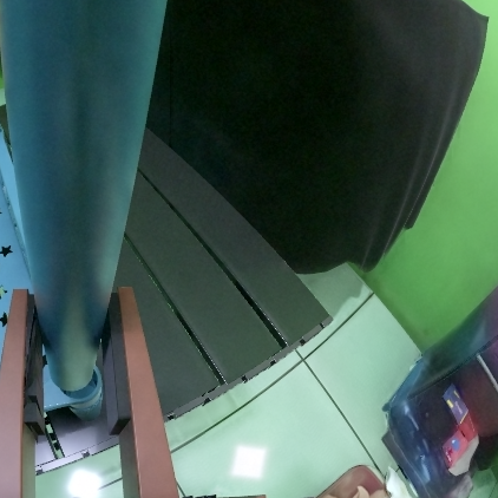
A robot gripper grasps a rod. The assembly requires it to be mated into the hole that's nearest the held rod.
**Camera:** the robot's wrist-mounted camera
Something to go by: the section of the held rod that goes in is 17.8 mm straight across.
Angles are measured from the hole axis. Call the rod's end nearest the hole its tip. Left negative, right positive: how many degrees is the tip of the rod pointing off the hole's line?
-7°
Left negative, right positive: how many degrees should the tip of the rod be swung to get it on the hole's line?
7°
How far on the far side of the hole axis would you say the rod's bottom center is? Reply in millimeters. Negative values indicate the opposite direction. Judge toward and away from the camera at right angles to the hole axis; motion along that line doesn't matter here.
-5.6
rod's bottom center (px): (71, 371)
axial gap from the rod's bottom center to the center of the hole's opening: 28.8 mm
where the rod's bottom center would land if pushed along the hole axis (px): (78, 390)
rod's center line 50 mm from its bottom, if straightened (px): (49, 314)
